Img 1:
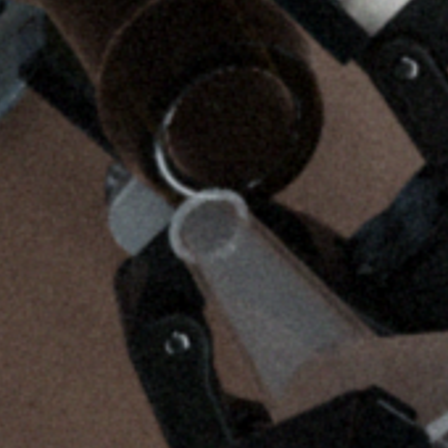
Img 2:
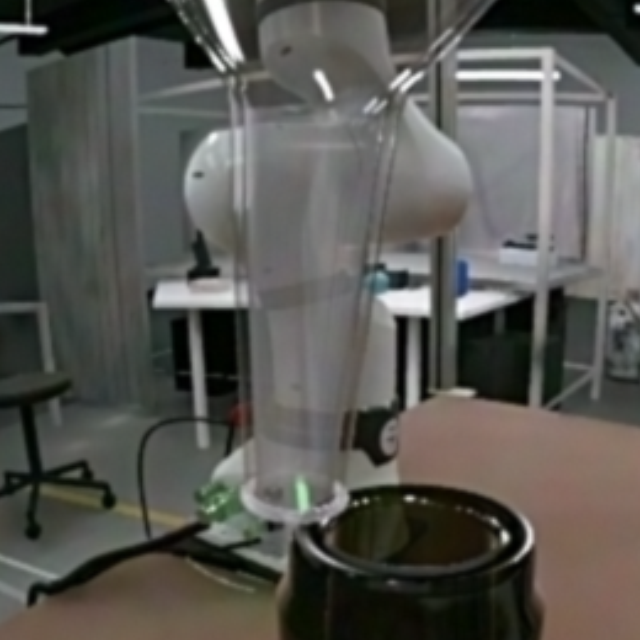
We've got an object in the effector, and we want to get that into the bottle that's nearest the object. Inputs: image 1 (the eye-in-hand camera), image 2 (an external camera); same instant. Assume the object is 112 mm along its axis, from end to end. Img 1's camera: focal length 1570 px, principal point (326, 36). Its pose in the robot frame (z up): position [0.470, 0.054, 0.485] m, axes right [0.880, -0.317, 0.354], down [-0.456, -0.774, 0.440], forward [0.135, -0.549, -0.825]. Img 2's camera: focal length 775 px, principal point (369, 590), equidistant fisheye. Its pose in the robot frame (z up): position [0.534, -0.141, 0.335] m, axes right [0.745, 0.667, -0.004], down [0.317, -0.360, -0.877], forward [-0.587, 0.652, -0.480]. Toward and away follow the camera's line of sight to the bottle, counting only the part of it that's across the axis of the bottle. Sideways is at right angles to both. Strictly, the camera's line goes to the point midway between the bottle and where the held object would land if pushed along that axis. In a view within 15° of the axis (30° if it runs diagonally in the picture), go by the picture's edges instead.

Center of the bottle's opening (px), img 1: (234, 131)
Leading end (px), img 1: (207, 224)
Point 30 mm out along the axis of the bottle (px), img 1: (305, 245)
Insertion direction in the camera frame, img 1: [-0.35, -0.44, 0.83]
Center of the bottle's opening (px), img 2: (413, 527)
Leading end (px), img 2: (294, 502)
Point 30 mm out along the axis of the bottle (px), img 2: (417, 265)
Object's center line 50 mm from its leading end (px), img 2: (319, 42)
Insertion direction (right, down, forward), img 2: [0.00, 0.88, 0.48]
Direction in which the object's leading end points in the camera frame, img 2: [-0.08, 0.85, 0.52]
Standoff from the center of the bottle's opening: 3.6 mm
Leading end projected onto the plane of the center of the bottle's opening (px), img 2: (295, 530)
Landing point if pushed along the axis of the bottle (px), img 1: (200, 210)

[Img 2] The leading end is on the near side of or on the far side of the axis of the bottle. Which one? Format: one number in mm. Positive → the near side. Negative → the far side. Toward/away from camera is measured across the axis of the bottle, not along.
+0.6

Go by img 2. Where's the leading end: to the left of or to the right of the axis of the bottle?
Left

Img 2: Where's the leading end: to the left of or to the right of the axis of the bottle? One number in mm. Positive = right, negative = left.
-13.7

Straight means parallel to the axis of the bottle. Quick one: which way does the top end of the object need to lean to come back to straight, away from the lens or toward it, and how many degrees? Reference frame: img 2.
Away from the lens, 3°

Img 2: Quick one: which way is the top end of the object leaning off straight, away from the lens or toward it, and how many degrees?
Toward the lens, 3°
